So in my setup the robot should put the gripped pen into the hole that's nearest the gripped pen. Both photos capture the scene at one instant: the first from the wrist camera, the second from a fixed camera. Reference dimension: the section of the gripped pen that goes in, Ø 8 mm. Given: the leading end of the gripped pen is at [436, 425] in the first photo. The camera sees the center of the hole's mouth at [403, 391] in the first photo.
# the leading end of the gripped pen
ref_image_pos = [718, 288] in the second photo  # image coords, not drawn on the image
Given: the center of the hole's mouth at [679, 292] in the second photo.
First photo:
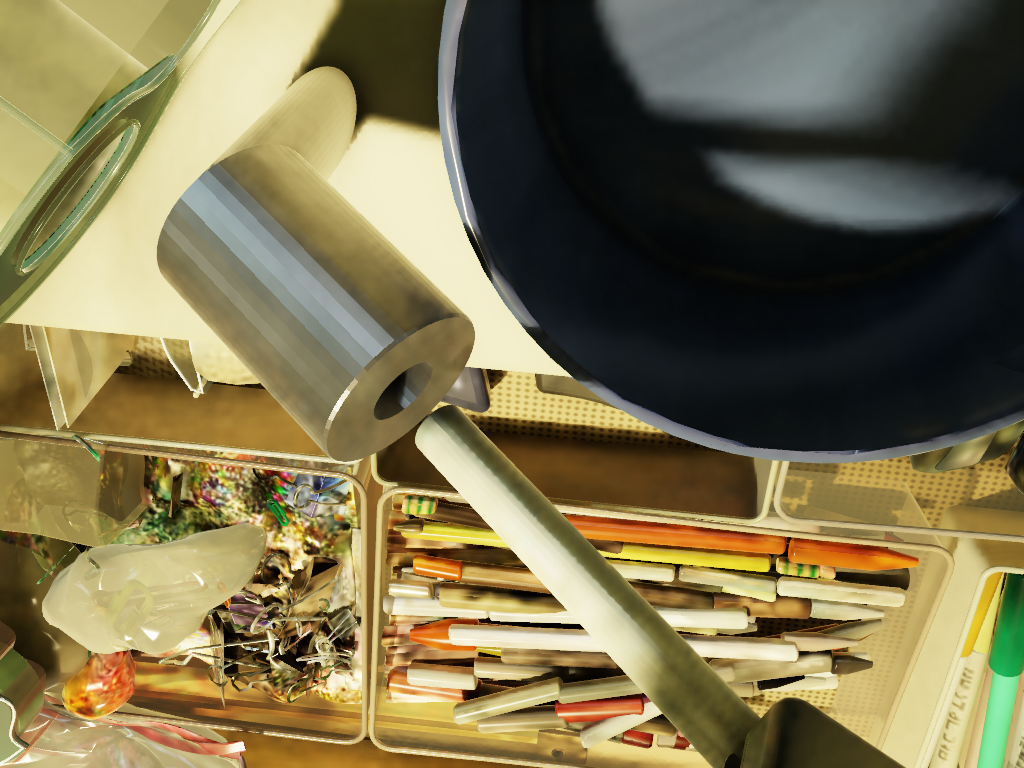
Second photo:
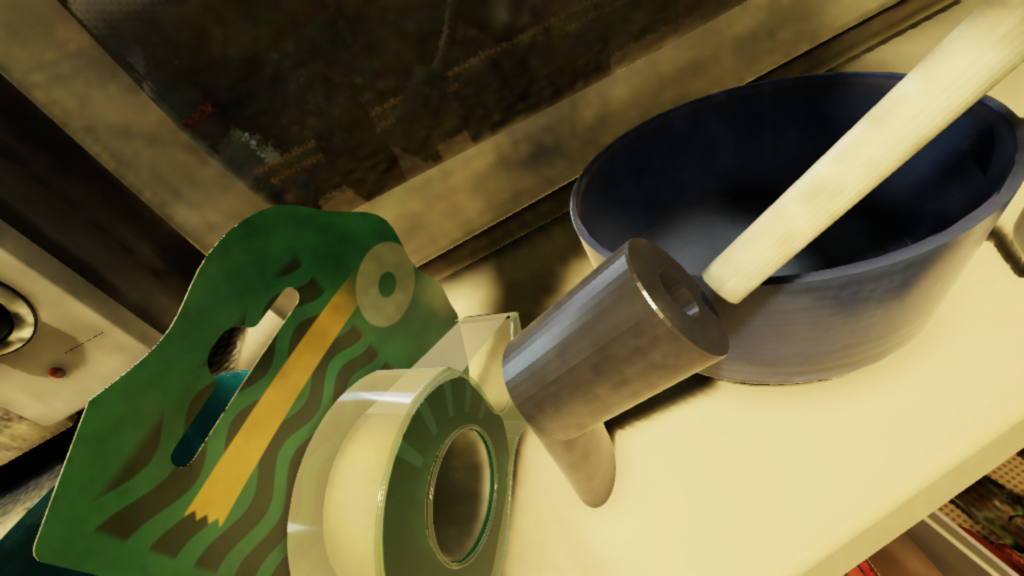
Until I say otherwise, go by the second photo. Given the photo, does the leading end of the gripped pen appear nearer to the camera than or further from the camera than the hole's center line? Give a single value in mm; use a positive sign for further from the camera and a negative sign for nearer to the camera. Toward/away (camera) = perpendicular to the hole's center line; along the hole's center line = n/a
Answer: 0.5

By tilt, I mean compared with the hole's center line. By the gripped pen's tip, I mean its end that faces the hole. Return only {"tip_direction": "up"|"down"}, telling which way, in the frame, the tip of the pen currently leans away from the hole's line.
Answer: {"tip_direction": "down"}

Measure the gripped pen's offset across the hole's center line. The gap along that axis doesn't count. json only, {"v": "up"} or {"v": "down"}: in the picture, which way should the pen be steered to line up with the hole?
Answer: {"v": "up"}

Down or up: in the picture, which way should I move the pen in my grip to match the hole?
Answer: up

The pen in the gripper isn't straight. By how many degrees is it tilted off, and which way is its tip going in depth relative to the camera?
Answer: 2.3°, tip away from the camera

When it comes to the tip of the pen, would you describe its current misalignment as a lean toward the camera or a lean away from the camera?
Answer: Away
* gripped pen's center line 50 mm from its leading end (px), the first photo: [688, 691]
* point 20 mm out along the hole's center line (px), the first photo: [500, 490]
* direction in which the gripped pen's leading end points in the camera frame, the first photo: [-0.63, -0.62, 0.46]
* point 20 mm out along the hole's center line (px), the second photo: [782, 221]
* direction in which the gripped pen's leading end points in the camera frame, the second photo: [-0.47, 0.69, 0.55]
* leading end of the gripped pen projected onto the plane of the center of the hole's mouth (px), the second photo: [691, 306]
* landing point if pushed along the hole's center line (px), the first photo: [409, 397]

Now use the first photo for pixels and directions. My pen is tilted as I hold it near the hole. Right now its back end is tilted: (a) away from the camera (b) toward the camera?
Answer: b
